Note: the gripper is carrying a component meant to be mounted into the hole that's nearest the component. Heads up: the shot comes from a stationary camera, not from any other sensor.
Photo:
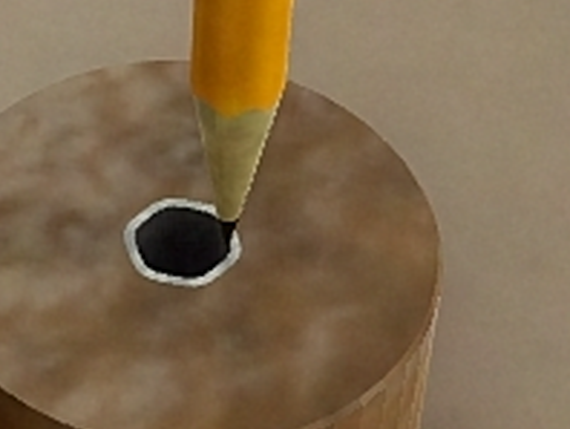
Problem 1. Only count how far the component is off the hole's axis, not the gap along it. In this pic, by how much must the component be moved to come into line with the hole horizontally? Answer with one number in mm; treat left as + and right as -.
+3.6 mm

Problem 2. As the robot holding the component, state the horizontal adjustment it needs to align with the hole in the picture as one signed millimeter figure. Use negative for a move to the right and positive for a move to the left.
+3.6 mm

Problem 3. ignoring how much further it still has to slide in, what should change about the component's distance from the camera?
make it farther

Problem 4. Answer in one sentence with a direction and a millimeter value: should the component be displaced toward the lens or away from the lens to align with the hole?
It should be displaced 1.4 mm away from the lens.
